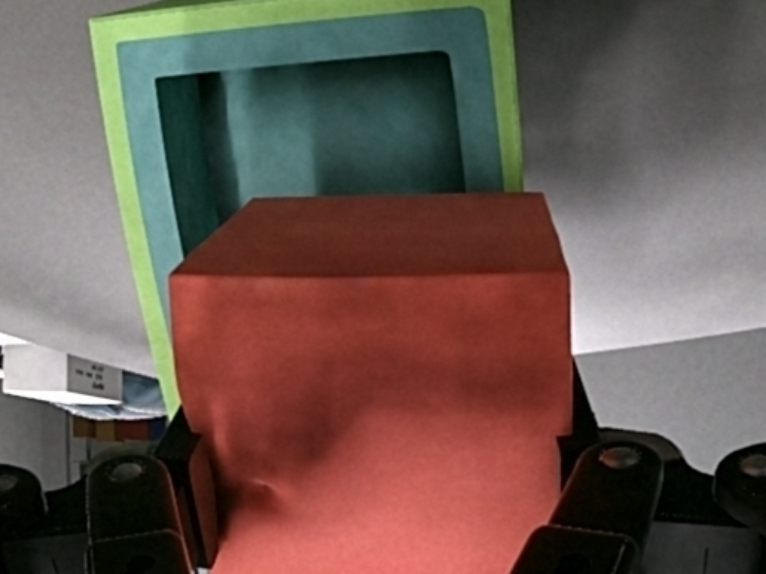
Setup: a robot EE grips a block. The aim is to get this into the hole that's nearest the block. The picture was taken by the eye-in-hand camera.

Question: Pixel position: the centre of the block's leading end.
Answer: (404, 341)
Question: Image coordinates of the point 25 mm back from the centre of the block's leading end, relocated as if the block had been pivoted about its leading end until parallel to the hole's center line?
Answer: (398, 402)
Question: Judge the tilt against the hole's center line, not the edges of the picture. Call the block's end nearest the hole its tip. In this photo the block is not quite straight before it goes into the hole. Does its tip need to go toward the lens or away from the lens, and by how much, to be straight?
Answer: Toward the lens, 4.7°
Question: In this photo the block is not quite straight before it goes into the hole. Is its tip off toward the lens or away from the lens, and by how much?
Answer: Away from the lens, 4.7°
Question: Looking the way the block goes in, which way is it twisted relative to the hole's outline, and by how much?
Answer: Clockwise, 3.4°
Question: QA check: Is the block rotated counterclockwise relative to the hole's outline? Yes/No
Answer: No
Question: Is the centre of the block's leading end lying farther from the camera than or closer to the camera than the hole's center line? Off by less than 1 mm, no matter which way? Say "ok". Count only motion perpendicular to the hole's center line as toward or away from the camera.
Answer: farther
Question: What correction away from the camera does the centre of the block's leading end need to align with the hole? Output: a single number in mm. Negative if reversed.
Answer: -20
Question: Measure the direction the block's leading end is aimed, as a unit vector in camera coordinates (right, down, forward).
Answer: [-0.01, -0.12, 0.99]
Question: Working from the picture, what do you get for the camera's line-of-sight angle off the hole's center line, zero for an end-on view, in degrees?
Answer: 21.5
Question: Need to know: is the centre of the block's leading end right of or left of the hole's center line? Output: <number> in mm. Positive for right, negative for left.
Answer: +24
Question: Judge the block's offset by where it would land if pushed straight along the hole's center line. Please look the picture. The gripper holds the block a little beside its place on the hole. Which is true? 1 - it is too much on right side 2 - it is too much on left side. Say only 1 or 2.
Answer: 1
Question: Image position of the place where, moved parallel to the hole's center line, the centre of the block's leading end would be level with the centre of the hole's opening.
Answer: (405, 329)
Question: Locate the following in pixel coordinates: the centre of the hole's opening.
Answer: (317, 218)
